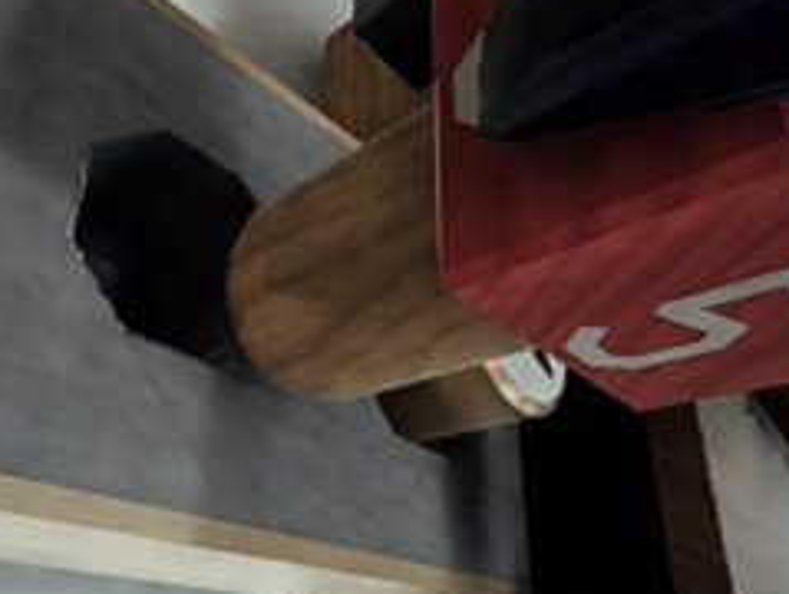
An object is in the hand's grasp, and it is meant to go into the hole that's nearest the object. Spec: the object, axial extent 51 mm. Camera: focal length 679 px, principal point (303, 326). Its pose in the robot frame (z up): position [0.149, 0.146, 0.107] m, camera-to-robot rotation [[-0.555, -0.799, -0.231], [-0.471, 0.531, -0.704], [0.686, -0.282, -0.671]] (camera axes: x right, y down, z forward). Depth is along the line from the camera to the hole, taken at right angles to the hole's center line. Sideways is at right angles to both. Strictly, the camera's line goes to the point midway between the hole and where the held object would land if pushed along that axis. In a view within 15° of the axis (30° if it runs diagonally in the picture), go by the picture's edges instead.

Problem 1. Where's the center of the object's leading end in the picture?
(296, 306)

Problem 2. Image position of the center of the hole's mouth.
(190, 241)

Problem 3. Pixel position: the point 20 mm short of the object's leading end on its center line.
(436, 246)

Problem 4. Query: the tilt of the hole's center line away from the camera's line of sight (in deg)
43

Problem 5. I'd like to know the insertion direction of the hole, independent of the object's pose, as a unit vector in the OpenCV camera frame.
[-0.69, 0.28, 0.67]

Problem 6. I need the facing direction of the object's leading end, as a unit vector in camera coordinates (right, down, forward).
[-0.69, 0.27, 0.67]

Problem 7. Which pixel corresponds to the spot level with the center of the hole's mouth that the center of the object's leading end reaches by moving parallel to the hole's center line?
(255, 324)

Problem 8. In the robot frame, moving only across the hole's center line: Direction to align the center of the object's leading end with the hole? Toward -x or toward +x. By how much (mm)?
12.9 mm +x

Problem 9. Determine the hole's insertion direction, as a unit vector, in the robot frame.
[0.00, 0.00, -1.00]

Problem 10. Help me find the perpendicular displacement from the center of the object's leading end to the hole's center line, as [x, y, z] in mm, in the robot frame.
[12.9, 0.6, 0.0]

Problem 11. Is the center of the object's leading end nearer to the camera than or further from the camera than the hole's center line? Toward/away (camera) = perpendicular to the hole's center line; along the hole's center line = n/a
further

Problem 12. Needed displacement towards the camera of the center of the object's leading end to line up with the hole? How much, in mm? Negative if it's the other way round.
2.8

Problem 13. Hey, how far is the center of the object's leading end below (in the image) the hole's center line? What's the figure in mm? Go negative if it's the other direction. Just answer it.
12.6

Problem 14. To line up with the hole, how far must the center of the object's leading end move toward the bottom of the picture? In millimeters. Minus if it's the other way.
-12.6

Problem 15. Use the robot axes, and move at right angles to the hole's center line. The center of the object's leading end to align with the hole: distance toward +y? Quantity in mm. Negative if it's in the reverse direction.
0.6

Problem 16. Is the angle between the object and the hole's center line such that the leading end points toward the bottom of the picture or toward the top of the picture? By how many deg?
1 degree up

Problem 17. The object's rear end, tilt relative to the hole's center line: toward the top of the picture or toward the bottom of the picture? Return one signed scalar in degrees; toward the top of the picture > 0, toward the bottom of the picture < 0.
-1
